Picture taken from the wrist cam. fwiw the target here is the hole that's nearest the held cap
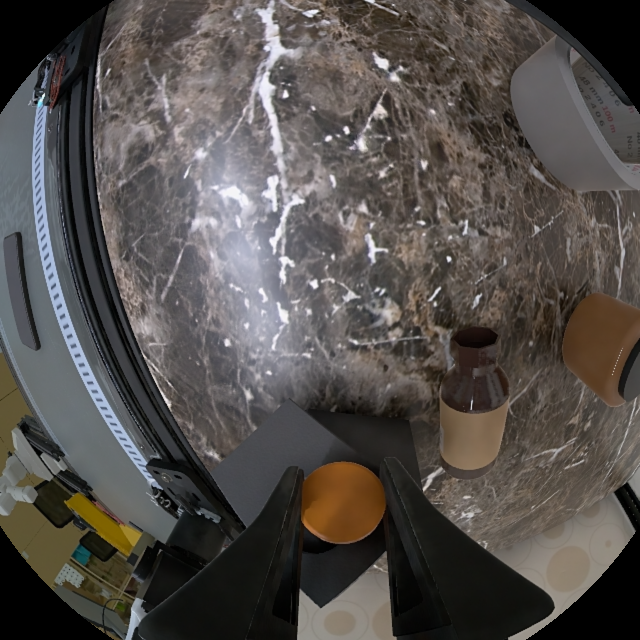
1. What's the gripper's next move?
Tilt the held cap's tail end 8° toward the bottom of the picture and 9° further from the camera, pivoting on its leading end. Shift the held cap 8.1 mm toward the bottom of the picture and 13.1 mm further from the camera. Then slide it straight in.
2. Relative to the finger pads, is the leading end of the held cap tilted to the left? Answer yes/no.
no
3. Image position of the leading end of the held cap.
(342, 506)
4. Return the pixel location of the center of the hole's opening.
(310, 514)
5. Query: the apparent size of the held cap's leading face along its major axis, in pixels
81 px
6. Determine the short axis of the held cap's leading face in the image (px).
72 px
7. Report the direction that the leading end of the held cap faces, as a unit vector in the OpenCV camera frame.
[0.11, 0.79, 0.61]
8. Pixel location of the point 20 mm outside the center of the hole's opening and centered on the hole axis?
(291, 509)
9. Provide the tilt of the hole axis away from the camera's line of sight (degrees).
21°
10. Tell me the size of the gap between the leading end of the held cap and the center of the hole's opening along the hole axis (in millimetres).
3.6 mm
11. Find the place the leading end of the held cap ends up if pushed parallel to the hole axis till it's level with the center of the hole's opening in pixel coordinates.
(344, 507)
